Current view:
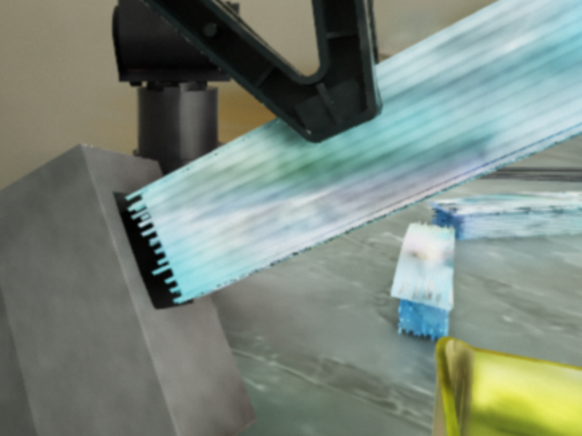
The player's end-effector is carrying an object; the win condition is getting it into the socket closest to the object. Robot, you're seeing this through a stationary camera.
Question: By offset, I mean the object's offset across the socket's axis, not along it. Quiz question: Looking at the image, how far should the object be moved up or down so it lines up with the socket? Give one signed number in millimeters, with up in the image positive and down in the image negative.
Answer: +0.9 mm
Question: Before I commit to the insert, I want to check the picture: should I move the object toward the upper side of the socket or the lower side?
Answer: Move it toward the upper side in the picture.
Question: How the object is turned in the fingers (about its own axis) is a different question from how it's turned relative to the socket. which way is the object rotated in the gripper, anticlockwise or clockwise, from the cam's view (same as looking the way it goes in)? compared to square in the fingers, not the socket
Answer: clockwise
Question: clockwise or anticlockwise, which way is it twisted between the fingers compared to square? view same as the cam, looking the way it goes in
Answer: clockwise
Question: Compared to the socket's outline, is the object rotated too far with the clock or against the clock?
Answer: against
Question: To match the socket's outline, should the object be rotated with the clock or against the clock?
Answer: with
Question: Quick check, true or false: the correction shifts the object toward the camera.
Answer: False
